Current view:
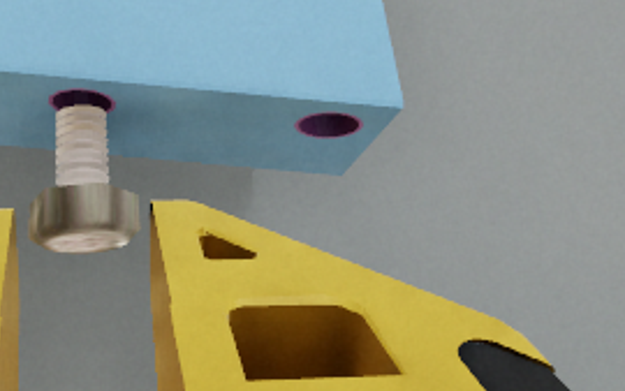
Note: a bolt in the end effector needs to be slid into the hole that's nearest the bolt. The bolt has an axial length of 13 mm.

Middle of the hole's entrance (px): (81,103)
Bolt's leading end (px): (80,115)
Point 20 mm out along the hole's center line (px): (68,309)
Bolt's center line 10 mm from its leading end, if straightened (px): (74,209)
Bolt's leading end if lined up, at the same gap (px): (81,106)
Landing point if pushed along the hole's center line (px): (81,111)
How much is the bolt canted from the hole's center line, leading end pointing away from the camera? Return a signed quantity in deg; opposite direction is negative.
0
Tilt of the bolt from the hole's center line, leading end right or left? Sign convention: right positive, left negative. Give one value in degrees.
-5
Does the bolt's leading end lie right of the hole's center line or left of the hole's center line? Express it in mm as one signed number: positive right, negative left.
0.0
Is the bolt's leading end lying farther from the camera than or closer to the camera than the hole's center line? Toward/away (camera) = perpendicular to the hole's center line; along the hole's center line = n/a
Farther
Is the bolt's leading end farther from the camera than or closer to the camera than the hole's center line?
Farther
